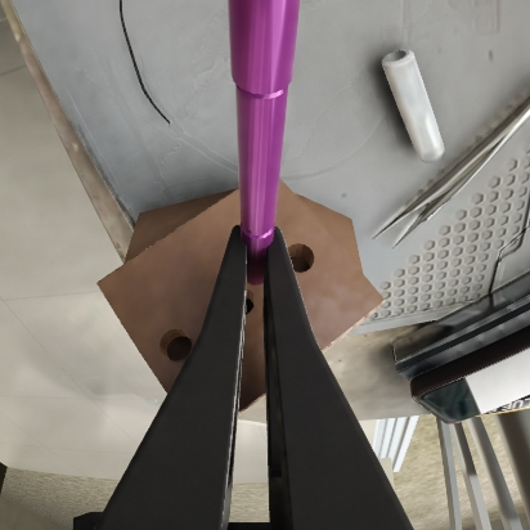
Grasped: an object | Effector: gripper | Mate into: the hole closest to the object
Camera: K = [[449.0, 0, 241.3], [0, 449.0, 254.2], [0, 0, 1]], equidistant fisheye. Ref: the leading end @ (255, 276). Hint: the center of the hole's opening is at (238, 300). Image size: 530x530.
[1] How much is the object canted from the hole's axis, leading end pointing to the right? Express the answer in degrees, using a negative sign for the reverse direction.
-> -1
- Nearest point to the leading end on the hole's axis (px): (237, 290)
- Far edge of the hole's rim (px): (238, 285)
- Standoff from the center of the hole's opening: 11.4 mm
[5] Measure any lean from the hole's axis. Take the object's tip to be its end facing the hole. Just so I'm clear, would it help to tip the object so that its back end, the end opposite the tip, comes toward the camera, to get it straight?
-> Yes
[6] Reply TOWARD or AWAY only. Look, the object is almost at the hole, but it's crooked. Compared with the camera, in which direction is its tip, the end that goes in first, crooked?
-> TOWARD
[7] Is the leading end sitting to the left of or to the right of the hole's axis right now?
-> Right
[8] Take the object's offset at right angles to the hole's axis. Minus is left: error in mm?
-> 5.4 mm
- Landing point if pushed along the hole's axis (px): (255, 287)
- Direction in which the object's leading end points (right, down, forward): [0.02, 0.41, 0.91]
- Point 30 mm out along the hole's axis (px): (234, 268)
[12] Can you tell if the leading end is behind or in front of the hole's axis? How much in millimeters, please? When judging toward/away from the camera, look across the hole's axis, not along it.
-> Behind, 3.8 mm
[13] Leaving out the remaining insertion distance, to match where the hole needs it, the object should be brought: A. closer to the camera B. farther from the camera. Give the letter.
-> A
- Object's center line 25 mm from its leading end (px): (257, 236)
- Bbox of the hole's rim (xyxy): [222, 285, 255, 316]
